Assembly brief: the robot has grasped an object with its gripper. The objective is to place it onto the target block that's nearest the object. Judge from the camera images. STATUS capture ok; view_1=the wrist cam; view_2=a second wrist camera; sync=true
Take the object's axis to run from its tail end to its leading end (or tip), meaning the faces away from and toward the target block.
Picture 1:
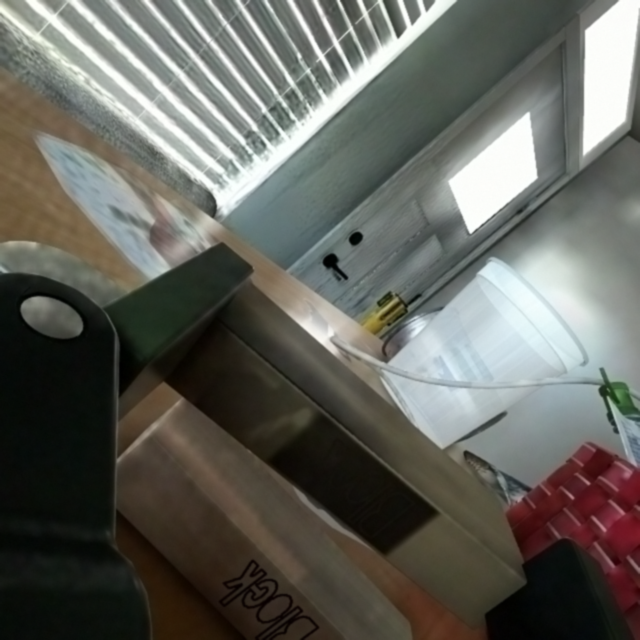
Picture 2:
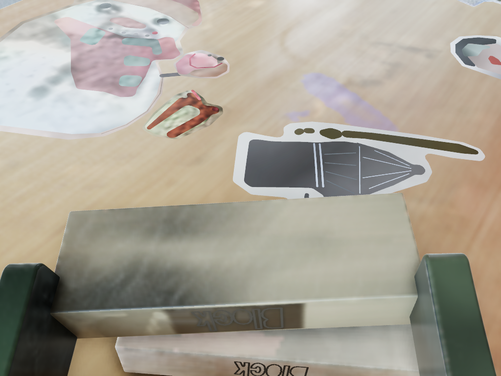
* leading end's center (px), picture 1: (328, 470)
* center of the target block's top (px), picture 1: (300, 543)
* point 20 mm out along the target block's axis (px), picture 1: (375, 484)
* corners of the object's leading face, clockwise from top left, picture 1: (198, 324), (451, 537), (473, 633), (152, 374)
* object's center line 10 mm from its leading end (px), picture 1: (364, 438)
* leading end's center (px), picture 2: (239, 280)
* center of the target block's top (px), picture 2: (271, 313)
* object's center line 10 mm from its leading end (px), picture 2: (235, 259)
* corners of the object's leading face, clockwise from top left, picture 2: (90, 243), (392, 227), (415, 324), (70, 340)
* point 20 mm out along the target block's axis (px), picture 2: (277, 269)
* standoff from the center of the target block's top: 15.1 mm
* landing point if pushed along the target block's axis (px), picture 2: (238, 313)
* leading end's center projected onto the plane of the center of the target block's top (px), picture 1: (271, 515)
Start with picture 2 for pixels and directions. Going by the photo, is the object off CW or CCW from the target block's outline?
It's off 5° CCW.
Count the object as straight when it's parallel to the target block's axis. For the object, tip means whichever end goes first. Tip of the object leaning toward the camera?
No
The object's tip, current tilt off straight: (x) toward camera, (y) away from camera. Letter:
y
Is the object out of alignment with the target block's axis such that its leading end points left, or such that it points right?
right
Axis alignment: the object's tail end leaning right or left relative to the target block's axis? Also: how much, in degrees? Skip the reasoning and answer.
left, 5°
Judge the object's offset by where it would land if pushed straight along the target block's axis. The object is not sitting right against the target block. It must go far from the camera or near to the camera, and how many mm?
Far from the camera, by 0.7 mm.
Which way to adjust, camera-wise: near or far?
Far.
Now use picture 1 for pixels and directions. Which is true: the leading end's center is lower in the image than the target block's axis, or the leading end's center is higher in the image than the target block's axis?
higher
